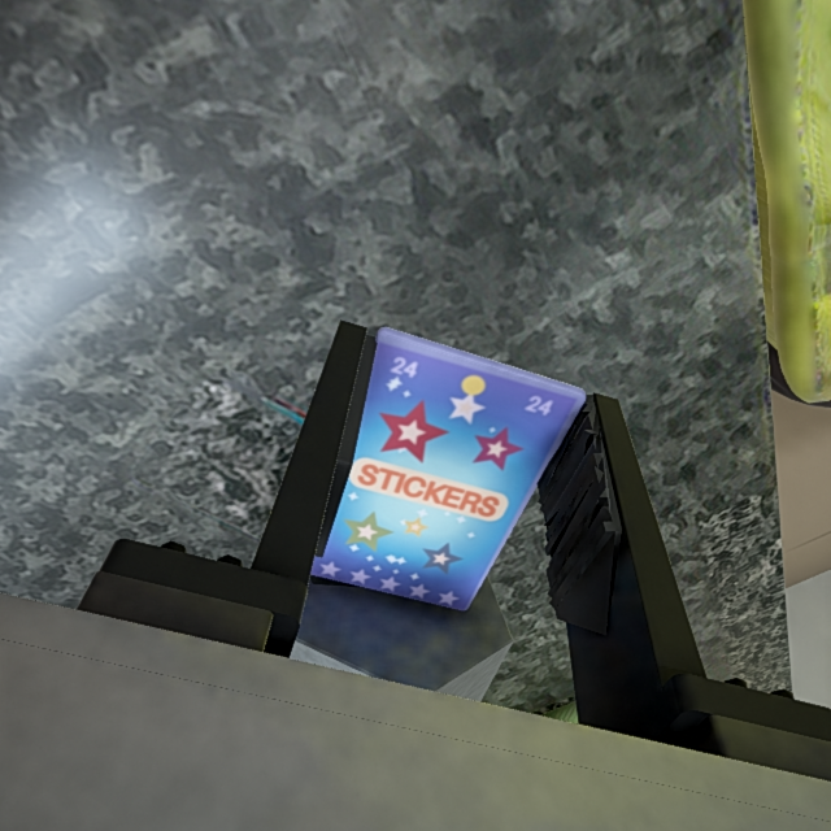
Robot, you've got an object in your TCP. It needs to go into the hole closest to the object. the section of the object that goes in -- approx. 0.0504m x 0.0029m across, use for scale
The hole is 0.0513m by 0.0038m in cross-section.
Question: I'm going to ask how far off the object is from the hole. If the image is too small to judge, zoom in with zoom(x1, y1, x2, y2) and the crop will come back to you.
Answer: zoom(170, 280, 550, 660)
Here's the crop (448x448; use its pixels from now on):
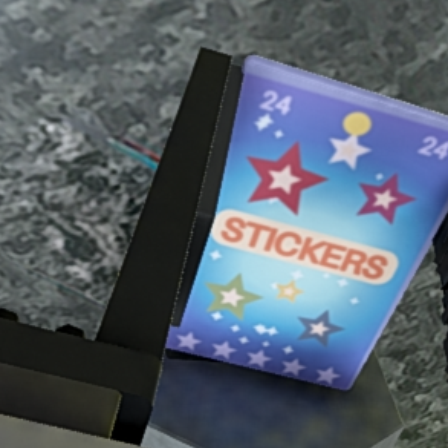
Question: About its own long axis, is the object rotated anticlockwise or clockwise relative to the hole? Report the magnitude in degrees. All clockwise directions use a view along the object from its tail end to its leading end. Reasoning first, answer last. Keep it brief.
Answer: Across its leading end, its midline runs from (165, 345) to (344, 388)
Matched to the hole, that would run from (164, 364) to (341, 369)
So it's rolled about 15° clockwise
Final answer: 15° clockwise
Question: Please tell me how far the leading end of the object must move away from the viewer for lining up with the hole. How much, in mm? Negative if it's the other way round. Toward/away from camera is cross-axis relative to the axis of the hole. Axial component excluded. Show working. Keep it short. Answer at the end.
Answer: Leading end at (256, 367), hole at (262, 358)
Gap along the axis ≈ 1.6 mm
Pushed straight in, it lands at (254, 371)
Its miss has a component of 14.8 px toward the viewer
Scale that way ≈ 2.75 px/mm
Offset = 14.8 / 2.75 = 5.4 mm
Final answer: 5.4
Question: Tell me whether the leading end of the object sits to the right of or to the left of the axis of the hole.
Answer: Left
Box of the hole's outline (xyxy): [165, 349, 352, 368]
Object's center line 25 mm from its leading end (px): (283, 301)
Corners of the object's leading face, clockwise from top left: (166, 341), (344, 384), (344, 393), (165, 349)
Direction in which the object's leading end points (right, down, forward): [-0.28, 0.77, 0.58]
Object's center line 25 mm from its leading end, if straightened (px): (284, 294)
